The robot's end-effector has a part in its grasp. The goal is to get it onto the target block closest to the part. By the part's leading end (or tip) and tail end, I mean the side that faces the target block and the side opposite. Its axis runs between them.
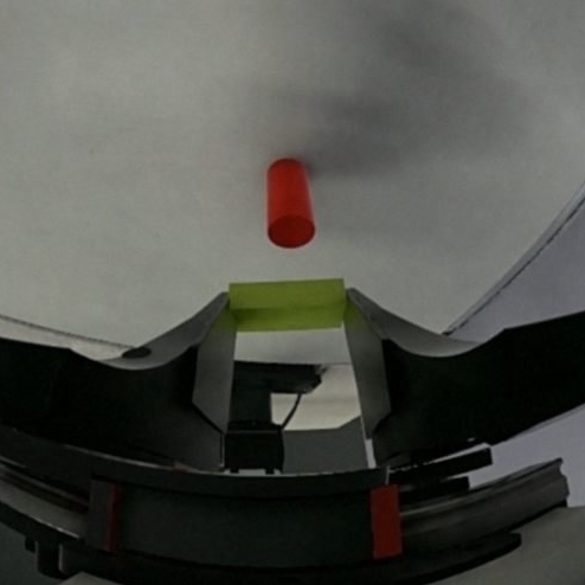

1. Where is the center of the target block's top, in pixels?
(291, 233)
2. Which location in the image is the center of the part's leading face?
(287, 294)
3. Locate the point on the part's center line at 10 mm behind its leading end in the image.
(287, 314)
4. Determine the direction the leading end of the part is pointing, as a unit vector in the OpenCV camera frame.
[-0.05, -0.75, 0.66]
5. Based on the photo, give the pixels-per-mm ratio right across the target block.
2.0
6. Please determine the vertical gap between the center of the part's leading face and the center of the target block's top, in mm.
29.7
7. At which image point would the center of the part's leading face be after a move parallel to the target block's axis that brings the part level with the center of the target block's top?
(284, 247)
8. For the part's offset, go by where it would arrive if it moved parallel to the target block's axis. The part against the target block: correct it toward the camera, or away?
toward the camera
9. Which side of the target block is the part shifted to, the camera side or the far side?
The far side, 10.5 mm.
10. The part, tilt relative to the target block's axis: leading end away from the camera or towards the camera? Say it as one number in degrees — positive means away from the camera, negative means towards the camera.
-4
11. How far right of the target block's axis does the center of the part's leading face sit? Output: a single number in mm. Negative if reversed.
-4.2
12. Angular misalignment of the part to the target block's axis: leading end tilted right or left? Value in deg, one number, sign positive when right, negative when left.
1
